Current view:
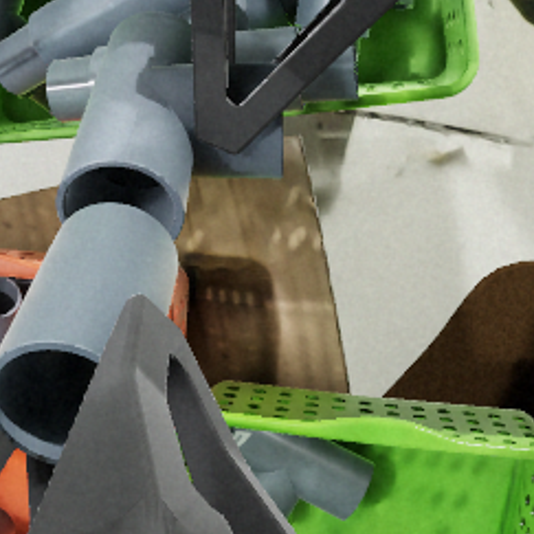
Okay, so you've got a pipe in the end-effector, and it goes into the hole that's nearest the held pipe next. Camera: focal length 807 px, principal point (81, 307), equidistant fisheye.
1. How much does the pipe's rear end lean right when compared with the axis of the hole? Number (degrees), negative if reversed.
-4
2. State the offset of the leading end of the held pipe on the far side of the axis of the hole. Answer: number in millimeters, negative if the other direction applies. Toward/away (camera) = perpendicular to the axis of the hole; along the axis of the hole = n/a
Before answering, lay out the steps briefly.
Leading end at (115, 259), hole at (119, 212)
Gap along the axis ≈ 37.3 mm
Pushed straight in, it lands at (136, 167)
Its miss has a component of 48.1 px toward the camera
Scale that way ≈ 2.72 px/mm
Offset = 48.1 / 2.72 = 17.7 mm
=> -17.7
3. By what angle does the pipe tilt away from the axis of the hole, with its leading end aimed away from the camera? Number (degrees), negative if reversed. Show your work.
If it were straight, the pipe would be seen about 45° from end-on
It's seen about 31° from end-on
Its rear end leans 45 - 31 = 14° toward the camera, so its leading end points away from the camera
=> 14
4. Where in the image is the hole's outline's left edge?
(63, 199)
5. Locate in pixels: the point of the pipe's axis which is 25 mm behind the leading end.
(94, 316)
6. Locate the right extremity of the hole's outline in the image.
(174, 225)
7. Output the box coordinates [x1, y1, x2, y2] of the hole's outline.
[63, 167, 175, 253]
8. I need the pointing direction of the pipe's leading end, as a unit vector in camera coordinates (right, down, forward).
[0.21, -0.54, 0.82]
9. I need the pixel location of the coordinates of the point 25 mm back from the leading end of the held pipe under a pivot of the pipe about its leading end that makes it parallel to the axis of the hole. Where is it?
(97, 337)
